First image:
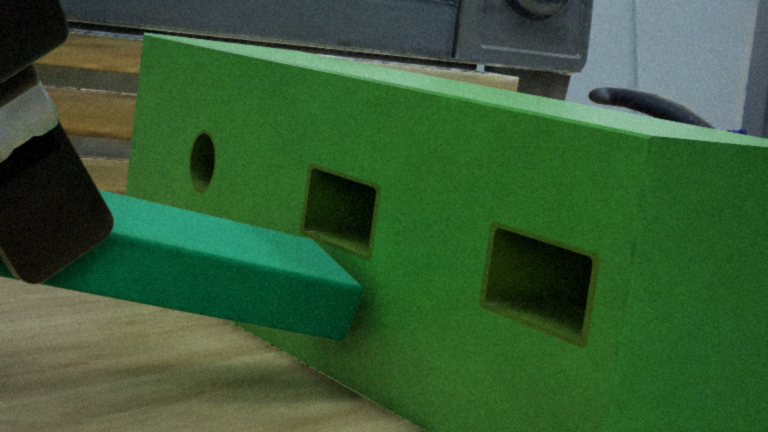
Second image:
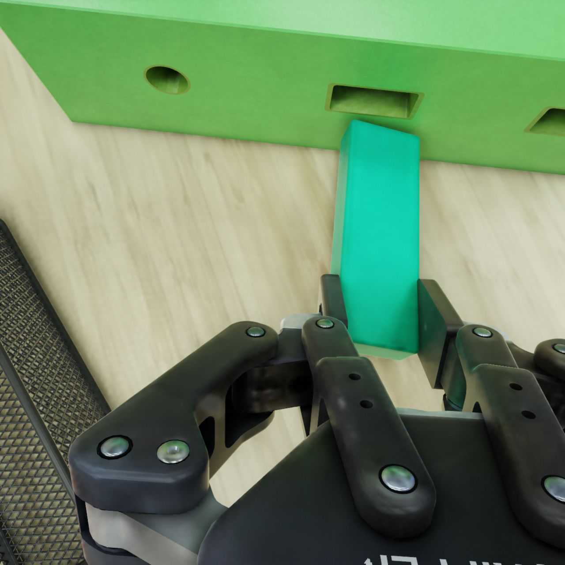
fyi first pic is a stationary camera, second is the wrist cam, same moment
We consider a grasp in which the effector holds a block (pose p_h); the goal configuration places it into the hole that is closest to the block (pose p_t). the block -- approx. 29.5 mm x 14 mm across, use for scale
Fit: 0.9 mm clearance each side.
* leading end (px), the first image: (329, 289)
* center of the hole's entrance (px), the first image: (338, 210)
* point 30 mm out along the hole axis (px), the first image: (223, 204)
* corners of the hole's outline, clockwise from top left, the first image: (311, 167), (376, 188), (367, 256), (303, 231)
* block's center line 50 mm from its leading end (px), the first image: (134, 248)
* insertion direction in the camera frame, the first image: [0.85, 0.05, 0.53]
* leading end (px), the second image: (379, 137)
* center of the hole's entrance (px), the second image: (372, 102)
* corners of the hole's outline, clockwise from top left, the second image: (333, 84), (419, 93), (408, 118), (329, 109)
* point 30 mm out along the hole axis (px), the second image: (366, 175)
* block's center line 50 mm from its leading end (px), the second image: (375, 245)
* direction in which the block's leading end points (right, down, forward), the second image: [0.11, -0.92, 0.38]
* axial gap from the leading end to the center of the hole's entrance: 4 mm
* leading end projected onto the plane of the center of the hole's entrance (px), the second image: (380, 129)
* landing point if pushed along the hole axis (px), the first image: (342, 290)

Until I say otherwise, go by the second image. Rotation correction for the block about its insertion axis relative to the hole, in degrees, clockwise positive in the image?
-12

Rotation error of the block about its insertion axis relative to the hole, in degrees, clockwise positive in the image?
+12

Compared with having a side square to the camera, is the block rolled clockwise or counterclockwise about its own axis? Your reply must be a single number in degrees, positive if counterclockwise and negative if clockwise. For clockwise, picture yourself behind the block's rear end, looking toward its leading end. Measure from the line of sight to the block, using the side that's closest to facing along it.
-23

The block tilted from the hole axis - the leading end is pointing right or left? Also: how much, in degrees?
left, 1°

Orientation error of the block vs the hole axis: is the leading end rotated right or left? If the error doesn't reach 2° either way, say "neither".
neither

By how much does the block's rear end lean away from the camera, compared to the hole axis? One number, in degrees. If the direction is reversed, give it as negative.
-9

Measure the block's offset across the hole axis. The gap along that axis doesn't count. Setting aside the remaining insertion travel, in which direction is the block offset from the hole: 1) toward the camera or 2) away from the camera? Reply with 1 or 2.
2

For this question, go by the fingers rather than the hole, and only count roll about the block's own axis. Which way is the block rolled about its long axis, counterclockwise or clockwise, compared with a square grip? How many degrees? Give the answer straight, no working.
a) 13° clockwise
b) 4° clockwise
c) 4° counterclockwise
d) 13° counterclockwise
a

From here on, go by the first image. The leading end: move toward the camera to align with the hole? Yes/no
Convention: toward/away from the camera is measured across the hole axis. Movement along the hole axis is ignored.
no

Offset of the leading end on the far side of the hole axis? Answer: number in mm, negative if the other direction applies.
-3

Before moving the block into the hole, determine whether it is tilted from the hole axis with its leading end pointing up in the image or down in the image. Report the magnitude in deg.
down, 9°

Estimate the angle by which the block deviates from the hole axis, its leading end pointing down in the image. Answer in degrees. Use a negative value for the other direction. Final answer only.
9

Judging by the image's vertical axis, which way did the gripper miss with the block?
Down

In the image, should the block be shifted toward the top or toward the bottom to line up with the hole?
Toward the top
